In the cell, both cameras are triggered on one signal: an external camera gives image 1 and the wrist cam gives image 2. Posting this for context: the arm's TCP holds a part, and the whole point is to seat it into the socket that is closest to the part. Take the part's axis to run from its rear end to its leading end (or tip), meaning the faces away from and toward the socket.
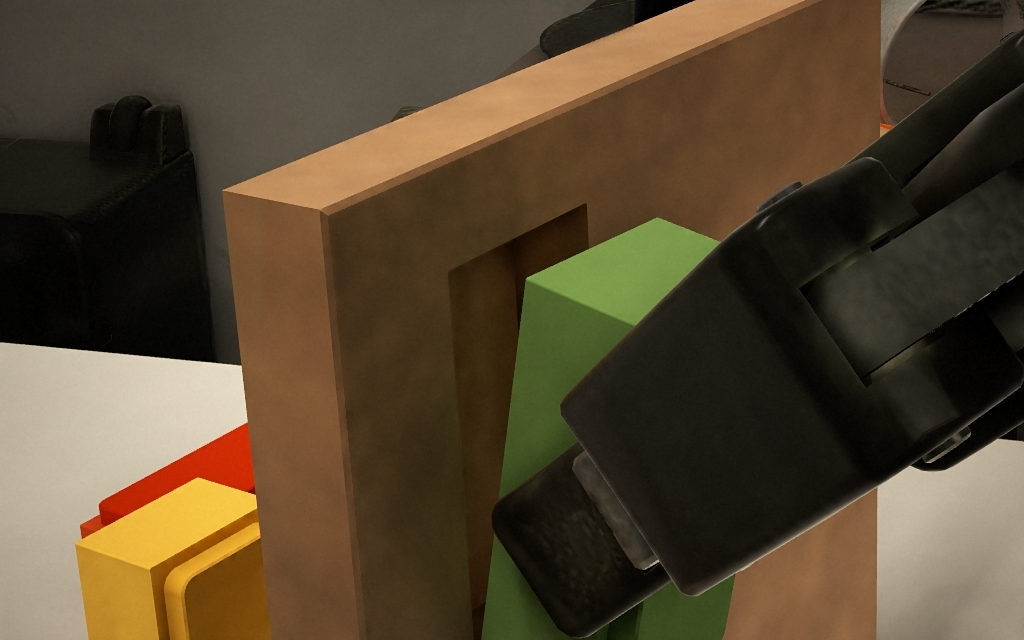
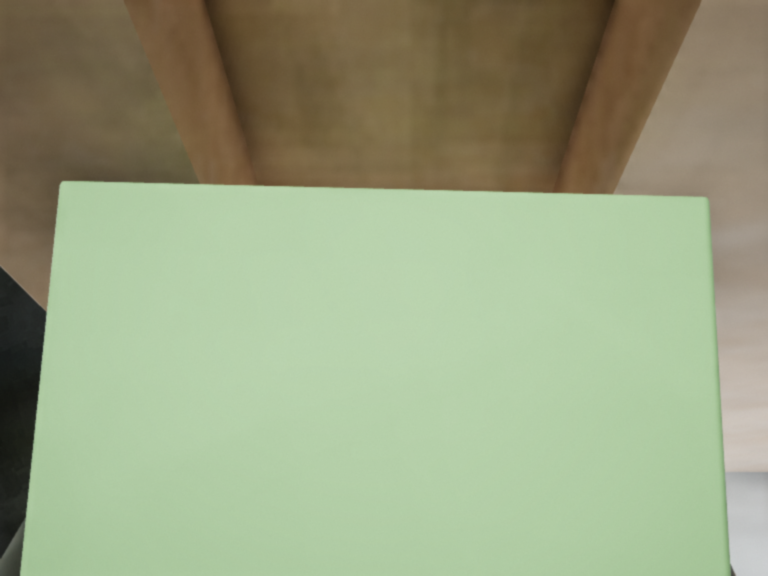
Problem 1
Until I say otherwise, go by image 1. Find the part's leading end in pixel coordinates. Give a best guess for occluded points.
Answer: (566, 446)
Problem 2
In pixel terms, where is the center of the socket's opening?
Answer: (532, 443)
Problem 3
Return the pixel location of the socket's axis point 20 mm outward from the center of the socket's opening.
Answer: (645, 473)
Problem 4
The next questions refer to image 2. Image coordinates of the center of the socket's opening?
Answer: (406, 235)
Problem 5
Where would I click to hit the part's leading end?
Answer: (379, 310)
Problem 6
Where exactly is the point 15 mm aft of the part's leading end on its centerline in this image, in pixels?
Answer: (375, 495)
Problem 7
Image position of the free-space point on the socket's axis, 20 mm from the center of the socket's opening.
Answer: (405, 460)
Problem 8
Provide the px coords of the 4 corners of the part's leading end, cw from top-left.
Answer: (57, 179), (712, 195), (510, 363), (241, 357)
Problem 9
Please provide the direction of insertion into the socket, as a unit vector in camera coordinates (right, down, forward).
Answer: [0.01, -0.92, 0.38]
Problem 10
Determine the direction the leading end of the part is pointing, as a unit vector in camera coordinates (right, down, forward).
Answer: [0.02, -0.98, 0.21]
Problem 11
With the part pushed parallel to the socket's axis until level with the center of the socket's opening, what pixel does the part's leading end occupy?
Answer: (380, 223)
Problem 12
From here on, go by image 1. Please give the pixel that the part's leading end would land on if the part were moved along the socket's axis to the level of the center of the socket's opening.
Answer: (522, 434)
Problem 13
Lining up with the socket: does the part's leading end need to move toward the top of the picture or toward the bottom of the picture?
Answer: down
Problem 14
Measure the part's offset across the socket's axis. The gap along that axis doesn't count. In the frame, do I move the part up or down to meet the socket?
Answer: down
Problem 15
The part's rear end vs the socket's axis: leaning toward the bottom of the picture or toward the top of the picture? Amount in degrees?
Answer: 9° down
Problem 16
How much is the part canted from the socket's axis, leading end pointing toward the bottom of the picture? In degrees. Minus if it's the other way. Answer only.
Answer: -9
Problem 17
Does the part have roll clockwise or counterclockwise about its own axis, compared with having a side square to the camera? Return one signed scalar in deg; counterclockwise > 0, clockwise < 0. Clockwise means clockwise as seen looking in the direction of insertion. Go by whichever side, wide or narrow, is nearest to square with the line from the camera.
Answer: 33
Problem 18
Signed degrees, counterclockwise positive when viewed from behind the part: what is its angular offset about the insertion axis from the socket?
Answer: -2
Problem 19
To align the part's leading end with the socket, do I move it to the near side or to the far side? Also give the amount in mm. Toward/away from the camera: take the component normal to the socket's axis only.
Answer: 3.1 mm to the far side
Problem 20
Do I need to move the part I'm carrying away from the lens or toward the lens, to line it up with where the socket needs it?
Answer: I need to move it away from the lens.
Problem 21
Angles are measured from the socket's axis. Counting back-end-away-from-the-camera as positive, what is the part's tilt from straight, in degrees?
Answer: 5 degrees
